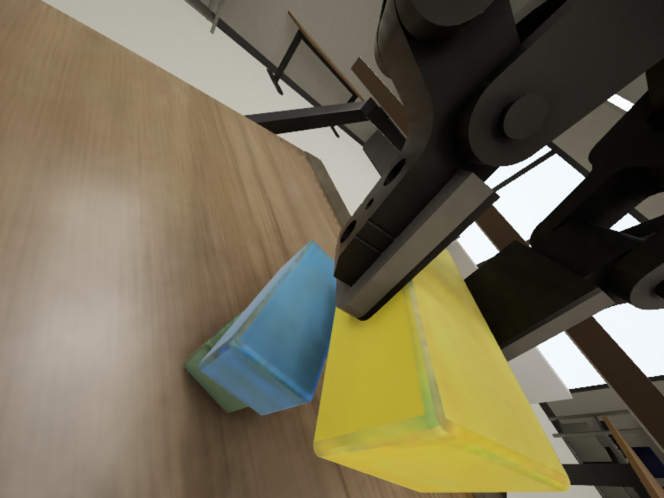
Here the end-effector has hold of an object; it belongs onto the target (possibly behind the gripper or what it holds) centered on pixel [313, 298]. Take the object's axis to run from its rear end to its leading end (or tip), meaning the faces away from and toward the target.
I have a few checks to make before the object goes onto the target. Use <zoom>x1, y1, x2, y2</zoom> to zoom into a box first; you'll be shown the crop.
<zoom>120, 138, 480, 498</zoom>
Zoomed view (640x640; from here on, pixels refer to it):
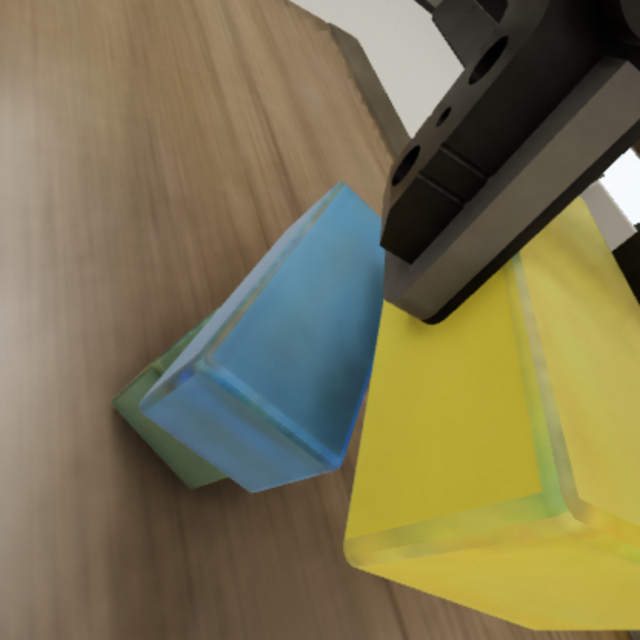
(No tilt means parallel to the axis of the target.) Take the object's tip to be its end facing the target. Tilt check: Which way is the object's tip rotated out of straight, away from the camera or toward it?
The tip is rotated 5° away from the camera.
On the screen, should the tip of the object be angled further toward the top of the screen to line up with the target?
Yes
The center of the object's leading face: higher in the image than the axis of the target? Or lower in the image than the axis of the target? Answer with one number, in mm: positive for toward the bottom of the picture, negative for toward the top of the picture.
21
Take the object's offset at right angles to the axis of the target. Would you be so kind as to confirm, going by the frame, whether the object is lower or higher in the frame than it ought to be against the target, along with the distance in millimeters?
Lower, 21 mm
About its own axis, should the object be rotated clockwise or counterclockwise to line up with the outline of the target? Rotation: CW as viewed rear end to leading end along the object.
clockwise
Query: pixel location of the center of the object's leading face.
(444, 354)
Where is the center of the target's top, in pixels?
(343, 284)
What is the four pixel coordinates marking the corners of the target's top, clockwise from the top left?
(341, 176), (414, 248), (347, 475), (198, 359)
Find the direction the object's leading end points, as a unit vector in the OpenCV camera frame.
[-0.55, 0.63, 0.54]
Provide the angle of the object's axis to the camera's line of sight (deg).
50 degrees
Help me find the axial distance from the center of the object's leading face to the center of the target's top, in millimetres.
15 mm
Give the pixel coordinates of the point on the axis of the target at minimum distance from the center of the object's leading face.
(390, 252)
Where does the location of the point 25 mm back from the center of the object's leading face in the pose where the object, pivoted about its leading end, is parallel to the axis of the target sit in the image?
(575, 300)
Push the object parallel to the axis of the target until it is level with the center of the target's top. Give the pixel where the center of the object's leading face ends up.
(388, 378)
